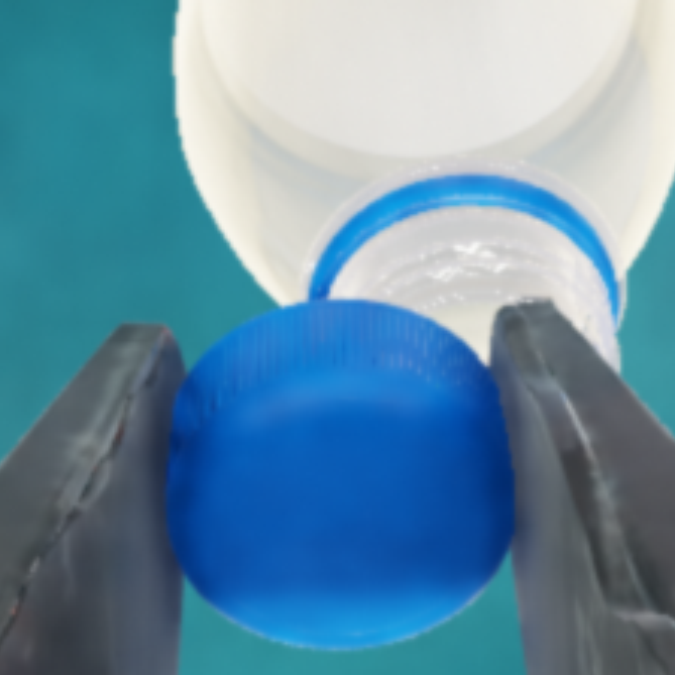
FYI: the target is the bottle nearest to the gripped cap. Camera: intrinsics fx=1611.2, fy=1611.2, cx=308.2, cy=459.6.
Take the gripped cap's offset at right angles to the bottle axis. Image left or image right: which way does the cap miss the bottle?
Image left

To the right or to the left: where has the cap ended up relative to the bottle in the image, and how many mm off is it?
To the left, 13 mm

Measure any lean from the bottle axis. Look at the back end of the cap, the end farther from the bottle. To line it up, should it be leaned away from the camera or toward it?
Away
